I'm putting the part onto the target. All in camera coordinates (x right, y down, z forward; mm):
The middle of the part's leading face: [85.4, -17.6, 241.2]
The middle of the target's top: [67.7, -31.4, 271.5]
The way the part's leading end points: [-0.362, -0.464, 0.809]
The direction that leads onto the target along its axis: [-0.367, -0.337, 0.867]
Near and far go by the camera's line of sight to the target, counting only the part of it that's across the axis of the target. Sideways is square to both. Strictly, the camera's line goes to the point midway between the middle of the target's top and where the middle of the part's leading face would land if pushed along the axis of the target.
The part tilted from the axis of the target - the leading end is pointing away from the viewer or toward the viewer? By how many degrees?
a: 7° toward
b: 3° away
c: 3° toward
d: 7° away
c
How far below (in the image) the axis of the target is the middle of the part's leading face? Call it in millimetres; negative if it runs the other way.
0.1
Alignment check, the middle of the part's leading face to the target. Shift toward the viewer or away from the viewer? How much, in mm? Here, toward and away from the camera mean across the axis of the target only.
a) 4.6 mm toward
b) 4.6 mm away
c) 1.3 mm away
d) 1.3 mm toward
a
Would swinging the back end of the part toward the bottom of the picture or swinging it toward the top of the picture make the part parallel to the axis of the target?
Up
